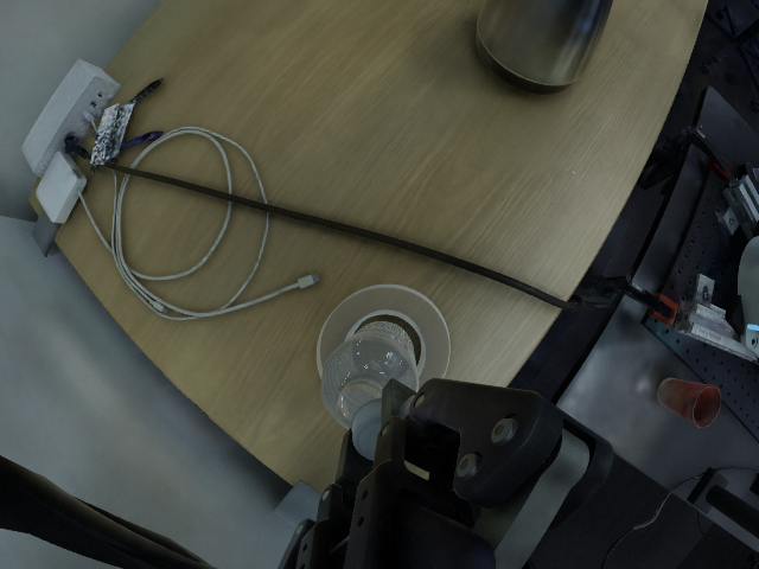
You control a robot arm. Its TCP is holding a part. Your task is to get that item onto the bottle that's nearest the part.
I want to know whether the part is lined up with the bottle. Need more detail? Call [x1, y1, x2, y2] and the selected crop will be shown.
[290, 330, 450, 490]
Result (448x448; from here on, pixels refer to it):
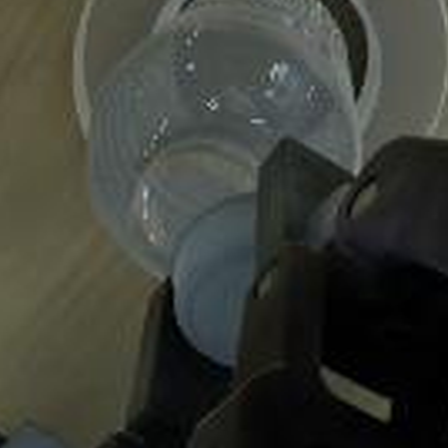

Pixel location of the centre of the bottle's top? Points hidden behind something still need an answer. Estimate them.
(198, 218)

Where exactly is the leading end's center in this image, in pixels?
(262, 264)

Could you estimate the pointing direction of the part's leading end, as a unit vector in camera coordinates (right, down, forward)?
[-0.03, -0.25, 0.97]

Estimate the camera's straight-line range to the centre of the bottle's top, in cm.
19.6 cm

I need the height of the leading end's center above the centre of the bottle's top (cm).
2.68

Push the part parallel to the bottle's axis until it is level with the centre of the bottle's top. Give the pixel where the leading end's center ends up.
(270, 215)

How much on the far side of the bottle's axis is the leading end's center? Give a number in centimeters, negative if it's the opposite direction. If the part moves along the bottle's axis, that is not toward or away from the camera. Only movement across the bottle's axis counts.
-0.42

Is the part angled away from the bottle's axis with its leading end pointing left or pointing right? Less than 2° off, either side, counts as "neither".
left

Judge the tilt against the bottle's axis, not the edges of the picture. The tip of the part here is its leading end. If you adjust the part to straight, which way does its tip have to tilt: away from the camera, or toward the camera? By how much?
Away from the camera, 14 degrees

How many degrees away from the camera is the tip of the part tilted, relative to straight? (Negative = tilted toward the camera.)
-14°
